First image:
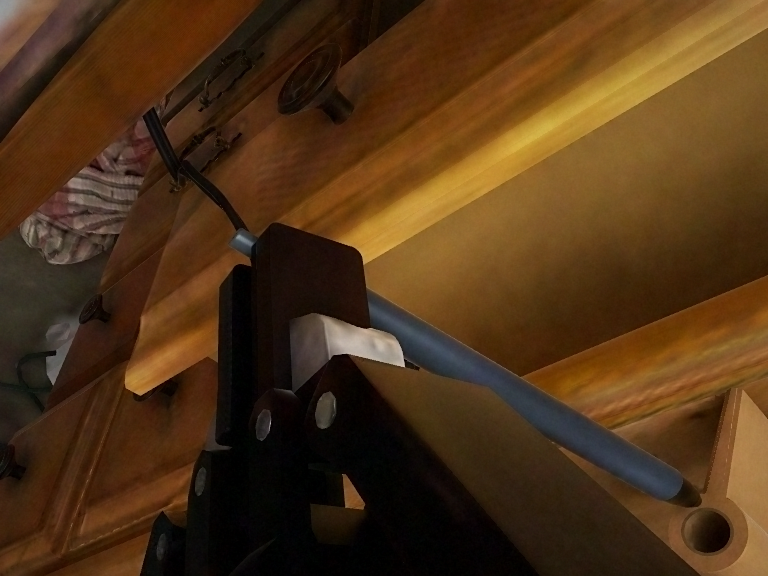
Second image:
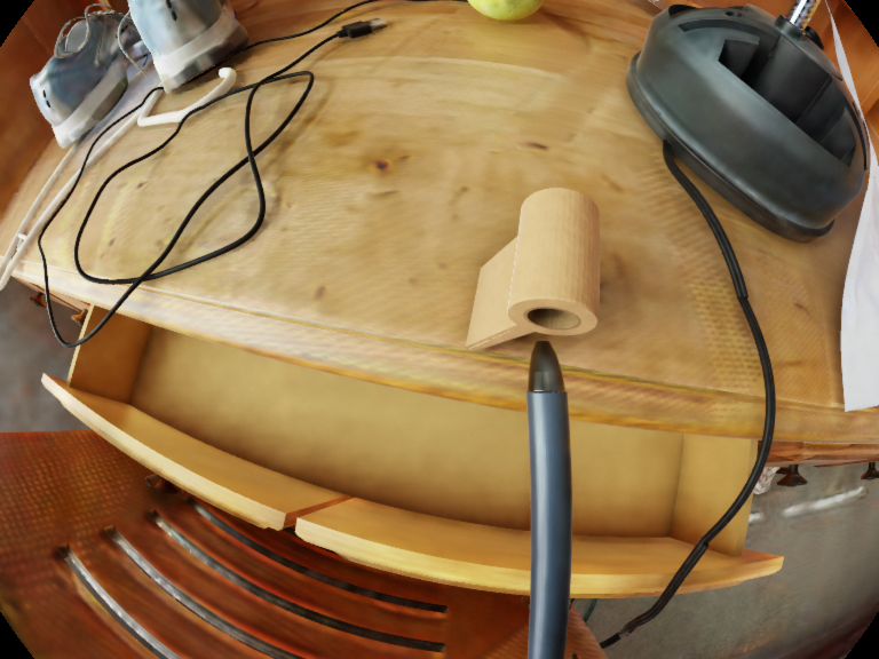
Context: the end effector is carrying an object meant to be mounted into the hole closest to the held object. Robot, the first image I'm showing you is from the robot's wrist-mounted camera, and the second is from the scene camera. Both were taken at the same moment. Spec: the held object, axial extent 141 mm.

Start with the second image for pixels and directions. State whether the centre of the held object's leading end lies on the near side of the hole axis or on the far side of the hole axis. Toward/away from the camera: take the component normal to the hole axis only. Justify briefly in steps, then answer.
The second image: leading end at [542, 340], hole at [552, 319]
The first image: leading end at [697, 501], hole at [706, 531]
Let g be the gap along the axis, d the offset away from the second image's camera, and s the offset to the right in the second image
s ≈ -1.8 mm
In the second image it looks 5.4 mm out along the axis: 0.92 g + 0.38 d = 5.4
In the first image it looks 6.2 mm out along the axis: 0.47 g + 0.81 d + 0.36 s = 6.2
Solving: g = 3.1 mm, d = 6.6 mm
So: Far side

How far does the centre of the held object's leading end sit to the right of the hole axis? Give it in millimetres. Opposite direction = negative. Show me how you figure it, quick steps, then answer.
Leading end at [542, 340], hole at [552, 319]
Gap along the axis ≈ 3.1 mm
Pushed straight in, it lands at [543, 328]
Its miss has a component of 7.6 px left
Scale that way ≈ 4.19 px/mm
Offset = 7.6 / 4.19 = 1.8 mm
So: -1.8

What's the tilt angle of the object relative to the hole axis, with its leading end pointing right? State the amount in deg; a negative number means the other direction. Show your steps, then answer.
Leading end at [542, 340]
50 mm back along its center line: [551, 544]
If it were straight, that would be at [503, 549]
The difference has a component of 46.7 px right
At about 4.25 px/mm, that's 46.7 / 4.25 = 11.0 mm
Its rear end leans asin(11.0 / 50) = 13° that way, so its leading end points left
So: -13

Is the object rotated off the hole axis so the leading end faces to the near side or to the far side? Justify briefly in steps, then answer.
If it were straight, the object would be seen about 71° from end-on
It's seen about 79° from end-on
Its rear end leans 79 - 71 = 8° to the far side, so its leading end points to the near side
So: Near side

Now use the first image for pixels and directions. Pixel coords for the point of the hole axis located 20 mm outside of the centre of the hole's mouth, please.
[673, 503]

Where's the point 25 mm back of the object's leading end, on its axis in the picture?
[632, 464]

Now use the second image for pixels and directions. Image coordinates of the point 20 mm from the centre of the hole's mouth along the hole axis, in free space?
[540, 406]

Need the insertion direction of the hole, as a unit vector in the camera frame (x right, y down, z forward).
[0.21, -0.93, 0.31]

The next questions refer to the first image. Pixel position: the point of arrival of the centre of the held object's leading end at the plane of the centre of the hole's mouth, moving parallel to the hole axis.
[702, 506]
